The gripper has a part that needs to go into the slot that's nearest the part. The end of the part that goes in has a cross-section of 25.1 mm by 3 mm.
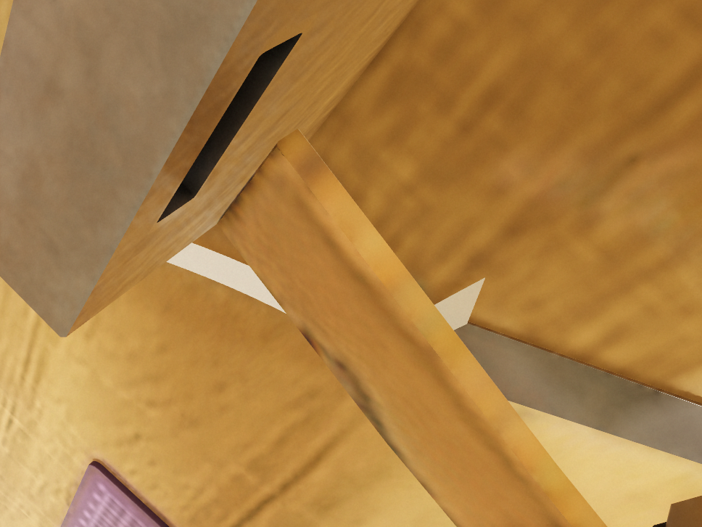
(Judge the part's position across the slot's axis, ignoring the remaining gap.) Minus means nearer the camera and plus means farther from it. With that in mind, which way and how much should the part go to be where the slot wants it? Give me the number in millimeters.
-3.8 mm
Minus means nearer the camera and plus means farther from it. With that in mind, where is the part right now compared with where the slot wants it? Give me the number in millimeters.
+3.8 mm
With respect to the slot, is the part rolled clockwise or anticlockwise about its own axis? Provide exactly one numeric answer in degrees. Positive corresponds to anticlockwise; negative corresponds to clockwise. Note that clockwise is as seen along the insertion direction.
16
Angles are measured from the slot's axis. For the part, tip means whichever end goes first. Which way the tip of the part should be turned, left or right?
It should be turned to the left.
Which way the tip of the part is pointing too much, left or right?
It points too much to the right.
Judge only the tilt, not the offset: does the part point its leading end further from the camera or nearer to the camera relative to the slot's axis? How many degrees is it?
0 deg
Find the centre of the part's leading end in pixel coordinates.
[250, 179]
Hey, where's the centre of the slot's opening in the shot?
[221, 137]
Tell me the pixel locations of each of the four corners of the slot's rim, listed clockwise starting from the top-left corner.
[260, 54], [303, 31], [194, 197], [155, 224]
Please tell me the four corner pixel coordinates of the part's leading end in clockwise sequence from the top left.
[272, 138], [296, 123], [233, 210], [214, 223]
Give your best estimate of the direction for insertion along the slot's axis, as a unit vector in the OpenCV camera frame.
[-0.70, -0.72, -0.03]
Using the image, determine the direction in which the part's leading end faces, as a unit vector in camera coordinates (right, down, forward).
[-0.62, -0.78, -0.03]
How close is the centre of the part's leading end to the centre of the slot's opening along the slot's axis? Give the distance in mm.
4.5 mm
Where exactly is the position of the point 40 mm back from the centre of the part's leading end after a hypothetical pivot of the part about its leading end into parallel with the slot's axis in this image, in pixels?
[507, 444]
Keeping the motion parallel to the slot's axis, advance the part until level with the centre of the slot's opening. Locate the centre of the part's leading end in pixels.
[221, 149]
